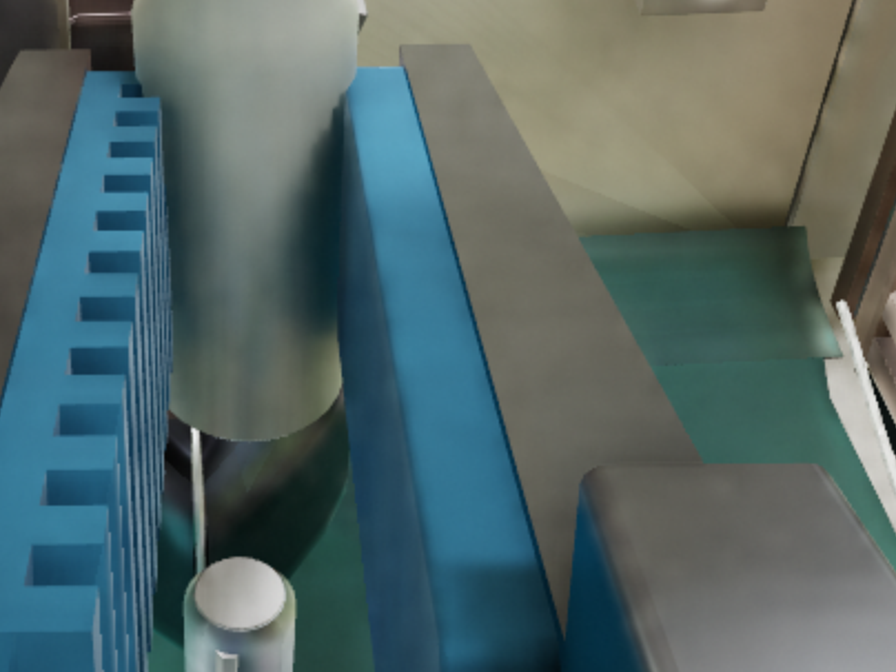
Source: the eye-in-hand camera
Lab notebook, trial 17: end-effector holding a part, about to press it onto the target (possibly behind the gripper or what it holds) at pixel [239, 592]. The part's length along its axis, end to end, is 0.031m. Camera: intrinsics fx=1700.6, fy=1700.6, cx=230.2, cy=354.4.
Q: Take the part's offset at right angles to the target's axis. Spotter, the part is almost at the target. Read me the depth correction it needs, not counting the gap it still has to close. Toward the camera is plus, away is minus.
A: +2.2 mm
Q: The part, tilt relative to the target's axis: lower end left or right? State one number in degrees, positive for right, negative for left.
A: 1
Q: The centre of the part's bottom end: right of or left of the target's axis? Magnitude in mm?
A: 0.4 mm right
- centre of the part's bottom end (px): (249, 377)
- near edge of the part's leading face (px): (248, 446)
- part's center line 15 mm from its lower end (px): (246, 178)
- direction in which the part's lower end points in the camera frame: [0.02, 0.71, 0.71]
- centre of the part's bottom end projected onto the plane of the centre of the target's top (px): (246, 565)
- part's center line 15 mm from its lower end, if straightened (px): (252, 177)
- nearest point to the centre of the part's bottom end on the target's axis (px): (242, 404)
